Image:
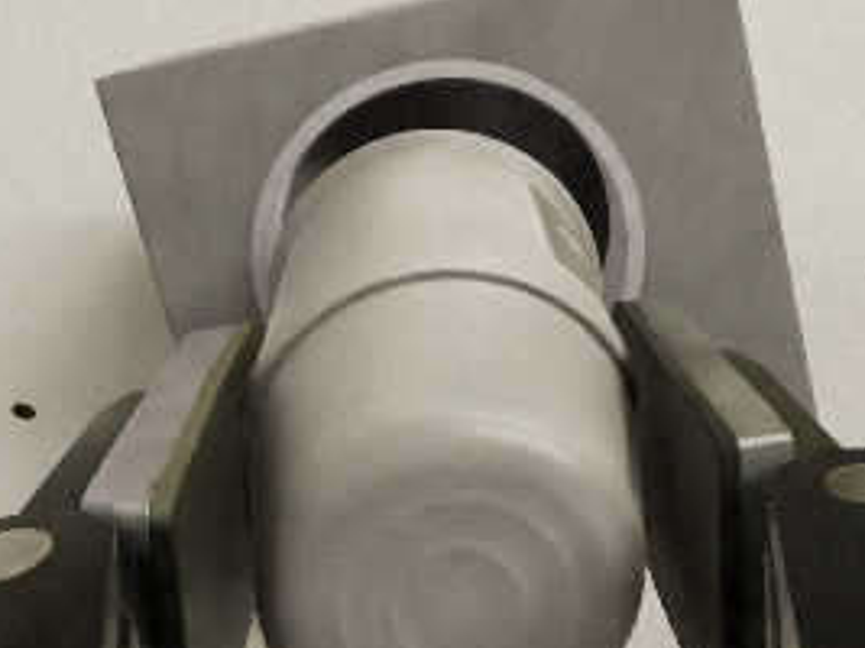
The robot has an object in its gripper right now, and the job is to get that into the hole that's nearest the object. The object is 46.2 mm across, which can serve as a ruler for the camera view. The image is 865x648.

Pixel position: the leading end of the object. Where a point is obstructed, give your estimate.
(436, 289)
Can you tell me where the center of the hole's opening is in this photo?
(452, 255)
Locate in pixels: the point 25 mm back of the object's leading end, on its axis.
(440, 357)
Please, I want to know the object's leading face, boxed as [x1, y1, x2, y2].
[271, 128, 597, 441]
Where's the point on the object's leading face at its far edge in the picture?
(453, 440)
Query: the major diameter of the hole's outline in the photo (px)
360
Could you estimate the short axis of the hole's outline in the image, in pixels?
344
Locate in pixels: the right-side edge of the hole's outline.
(628, 234)
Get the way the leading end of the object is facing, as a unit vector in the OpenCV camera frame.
[-0.11, -0.16, 0.98]
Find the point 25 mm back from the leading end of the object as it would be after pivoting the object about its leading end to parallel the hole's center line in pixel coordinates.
(441, 355)
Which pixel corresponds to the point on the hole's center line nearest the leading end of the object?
(452, 257)
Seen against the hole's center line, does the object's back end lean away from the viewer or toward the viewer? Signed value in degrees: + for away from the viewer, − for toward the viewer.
0
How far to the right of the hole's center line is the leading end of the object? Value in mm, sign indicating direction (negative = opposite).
-2.7
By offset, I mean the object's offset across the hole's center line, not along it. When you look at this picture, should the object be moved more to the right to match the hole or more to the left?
right
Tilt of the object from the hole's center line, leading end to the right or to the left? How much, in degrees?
0°
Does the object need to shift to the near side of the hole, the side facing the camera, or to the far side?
near
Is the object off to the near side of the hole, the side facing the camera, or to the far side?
far
